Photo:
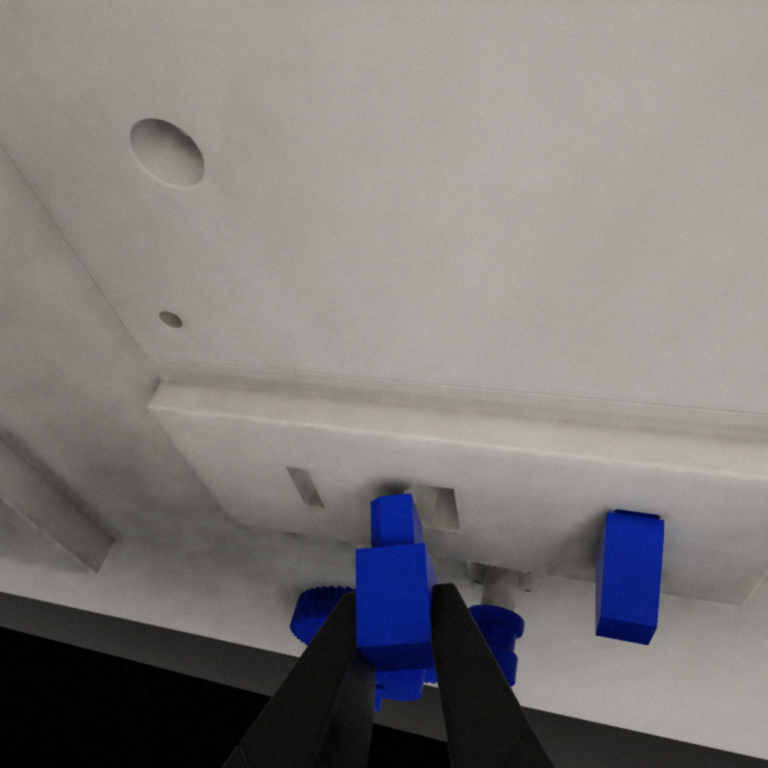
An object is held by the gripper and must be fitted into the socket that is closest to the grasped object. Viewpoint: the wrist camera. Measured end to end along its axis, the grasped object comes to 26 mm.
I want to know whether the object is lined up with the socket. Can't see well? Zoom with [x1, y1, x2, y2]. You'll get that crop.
[240, 410, 540, 710]
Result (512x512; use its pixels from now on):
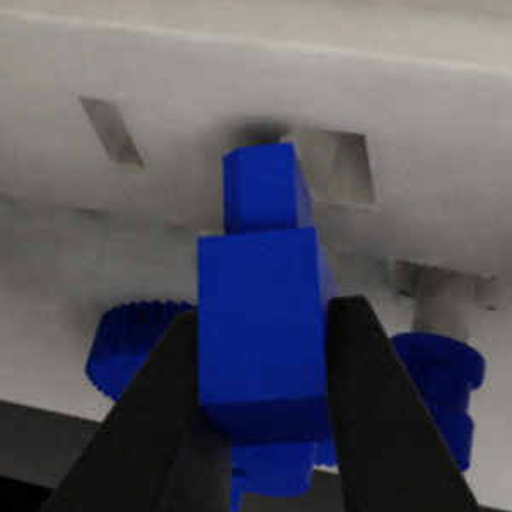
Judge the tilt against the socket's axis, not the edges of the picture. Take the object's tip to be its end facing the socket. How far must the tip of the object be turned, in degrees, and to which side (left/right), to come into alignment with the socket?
16 degrees, right
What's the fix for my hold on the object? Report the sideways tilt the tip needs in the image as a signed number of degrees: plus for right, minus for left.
16°
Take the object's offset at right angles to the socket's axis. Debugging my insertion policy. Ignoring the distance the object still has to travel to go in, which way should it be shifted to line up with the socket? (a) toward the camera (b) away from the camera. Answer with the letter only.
b
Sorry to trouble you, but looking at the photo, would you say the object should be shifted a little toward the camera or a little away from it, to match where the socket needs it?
away
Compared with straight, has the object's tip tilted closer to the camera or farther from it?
Closer to the camera.
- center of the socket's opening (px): (327, 169)
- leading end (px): (267, 175)
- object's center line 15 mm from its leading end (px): (273, 309)
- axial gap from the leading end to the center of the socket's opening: 4.6 mm
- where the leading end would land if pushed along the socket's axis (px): (276, 139)
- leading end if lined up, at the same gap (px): (319, 204)
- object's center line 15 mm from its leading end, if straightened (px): (235, 303)
